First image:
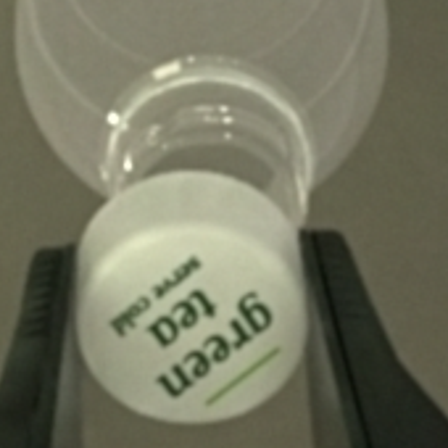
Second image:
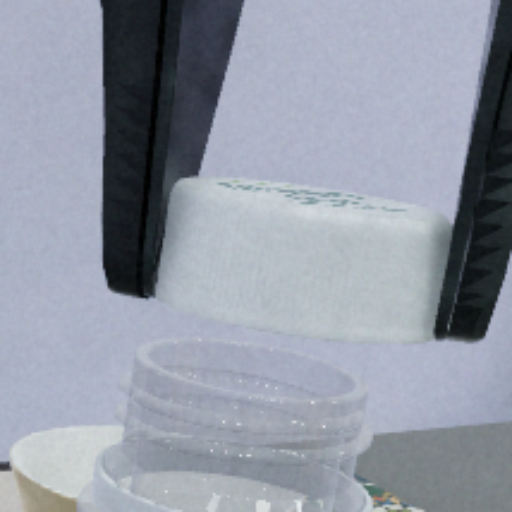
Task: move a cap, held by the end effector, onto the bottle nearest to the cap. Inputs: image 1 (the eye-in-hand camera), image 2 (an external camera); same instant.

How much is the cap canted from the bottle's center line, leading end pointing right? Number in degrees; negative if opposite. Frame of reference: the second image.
1
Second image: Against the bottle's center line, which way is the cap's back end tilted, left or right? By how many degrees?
1° left
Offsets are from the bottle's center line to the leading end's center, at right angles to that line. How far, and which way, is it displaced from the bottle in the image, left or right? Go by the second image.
3.6 mm right
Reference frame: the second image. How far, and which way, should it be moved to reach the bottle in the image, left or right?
3.6 mm left
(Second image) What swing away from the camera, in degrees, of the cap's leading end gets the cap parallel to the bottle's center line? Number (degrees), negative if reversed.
3
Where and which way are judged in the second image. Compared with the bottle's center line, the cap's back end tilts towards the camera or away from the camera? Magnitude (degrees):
3° away
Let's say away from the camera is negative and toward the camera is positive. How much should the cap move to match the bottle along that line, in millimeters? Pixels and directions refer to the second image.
+4.7 mm
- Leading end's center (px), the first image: [189, 270]
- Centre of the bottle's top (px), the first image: [210, 215]
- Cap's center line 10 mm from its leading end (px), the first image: [192, 317]
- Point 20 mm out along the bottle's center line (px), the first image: [215, 300]
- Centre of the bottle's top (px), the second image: [252, 367]
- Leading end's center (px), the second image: [295, 314]
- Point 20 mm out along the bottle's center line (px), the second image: [282, 176]
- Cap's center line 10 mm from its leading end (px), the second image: [309, 220]
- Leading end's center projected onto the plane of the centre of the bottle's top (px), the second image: [287, 363]
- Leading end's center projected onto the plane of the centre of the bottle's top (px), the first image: [188, 249]
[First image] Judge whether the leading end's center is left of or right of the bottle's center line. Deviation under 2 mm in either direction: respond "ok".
Left
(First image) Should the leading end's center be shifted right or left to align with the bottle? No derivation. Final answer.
Right
